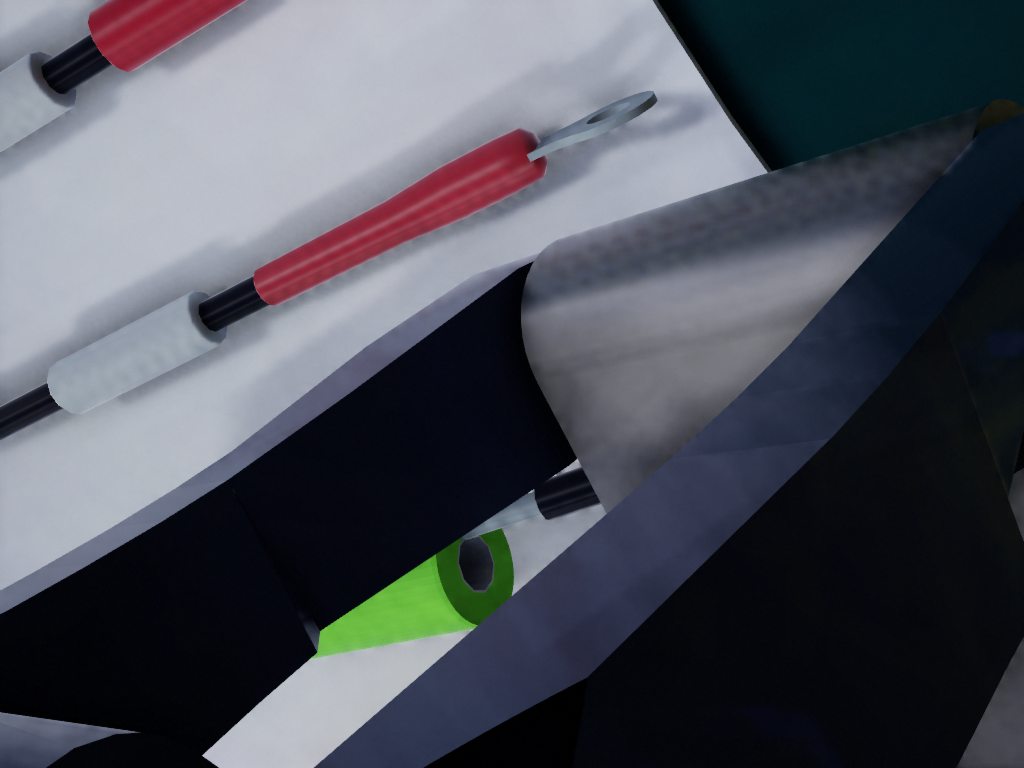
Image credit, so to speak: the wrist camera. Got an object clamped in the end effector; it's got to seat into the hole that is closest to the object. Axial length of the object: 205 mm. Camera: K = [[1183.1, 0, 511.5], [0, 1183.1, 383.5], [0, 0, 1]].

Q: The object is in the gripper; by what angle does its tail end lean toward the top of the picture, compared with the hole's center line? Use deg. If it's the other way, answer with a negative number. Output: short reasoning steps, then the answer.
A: Leading end at (462, 528)
10 mm back along its center line: (544, 501)
If it were straight, that would be at (538, 510)
The difference has a component of 7.6 px toward the top of the picture
At about 9.85 px/mm, that's 7.6 / 9.85 = 0.8 mm
Its tail end leans asin(0.8 / 10) = 5° that way, so its leading end points toward the bottom of the picture
So: 5

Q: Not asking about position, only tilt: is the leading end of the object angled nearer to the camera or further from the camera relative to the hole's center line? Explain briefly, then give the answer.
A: If it were straight, the object would be seen about 53° from end-on
It's seen about 62° from end-on
Its tail end leans 62 - 53 = 9° further from the camera, so its leading end points nearer to the camera
So: Nearer

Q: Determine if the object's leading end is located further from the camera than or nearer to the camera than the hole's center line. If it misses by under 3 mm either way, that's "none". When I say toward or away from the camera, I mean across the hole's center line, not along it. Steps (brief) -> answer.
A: Leading end at (462, 528), hole at (476, 563)
Gap along the axis ≈ 0.5 mm
Pushed straight in, it lands at (458, 529)
Its miss has a component of 10.0 px nearer to the camera
Scale that way ≈ 5.7 px/mm
Offset = 10.0 / 5.7 = 1.8 mm
So: none

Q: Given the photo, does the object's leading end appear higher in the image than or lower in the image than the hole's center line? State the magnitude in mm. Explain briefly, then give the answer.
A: Leading end at (462, 528), hole at (476, 563)
Gap along the axis ≈ 0.5 mm
Pushed straight in, it lands at (458, 529)
Its miss has a component of 36.6 px toward the top of the picture
Scale that way ≈ 9.44 px/mm
Offset = 36.6 / 9.44 = 3.9 mm
So: 3.9 mm higher
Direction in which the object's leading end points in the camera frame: [-0.86, 0.33, 0.39]
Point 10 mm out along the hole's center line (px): (552, 546)
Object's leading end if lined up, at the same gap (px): (480, 562)
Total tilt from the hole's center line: 10°
